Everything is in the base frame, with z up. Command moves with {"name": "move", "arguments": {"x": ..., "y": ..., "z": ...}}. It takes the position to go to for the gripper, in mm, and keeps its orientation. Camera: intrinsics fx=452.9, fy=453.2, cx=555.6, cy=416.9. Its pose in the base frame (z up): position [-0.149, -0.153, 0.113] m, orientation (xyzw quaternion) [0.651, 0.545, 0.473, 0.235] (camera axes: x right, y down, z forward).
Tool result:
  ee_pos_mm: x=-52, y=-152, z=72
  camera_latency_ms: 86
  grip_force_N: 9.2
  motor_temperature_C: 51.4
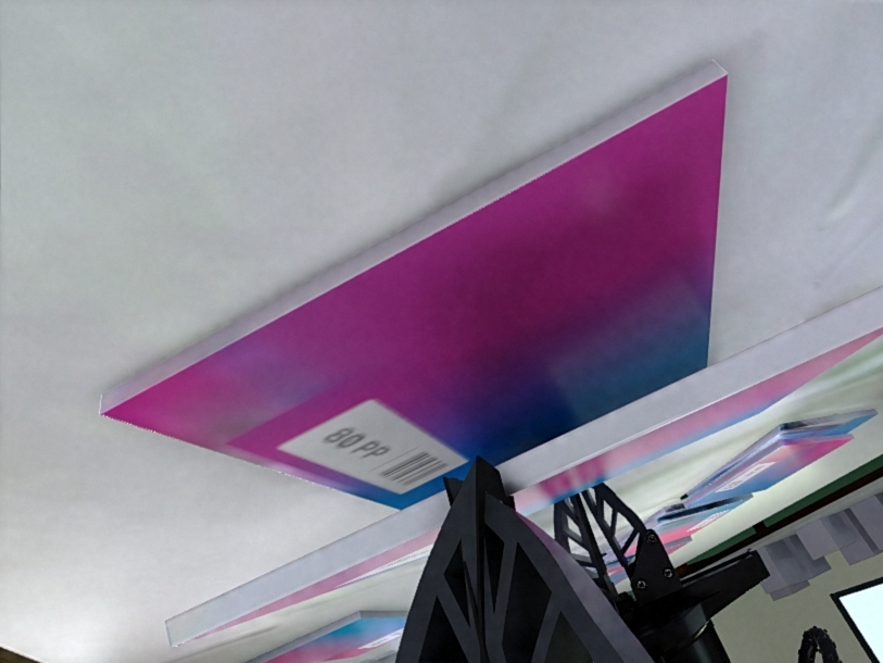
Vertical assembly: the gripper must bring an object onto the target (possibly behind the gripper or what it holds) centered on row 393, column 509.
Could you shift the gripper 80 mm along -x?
{"name": "move", "arguments": {"x": -132, "y": -152, "z": 72}}
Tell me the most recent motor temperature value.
51.4 C
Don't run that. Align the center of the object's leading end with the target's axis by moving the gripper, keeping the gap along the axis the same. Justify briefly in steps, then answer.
Now at x=-52, y=-152, z=72
Move by x=-1, y=-7, z=0
x: -52 - 1 = -53
y: -152 - 7 = -159
z: 72 + 0 = 72
Answer: {"name": "move", "arguments": {"x": -53, "y": -159, "z": 72}}
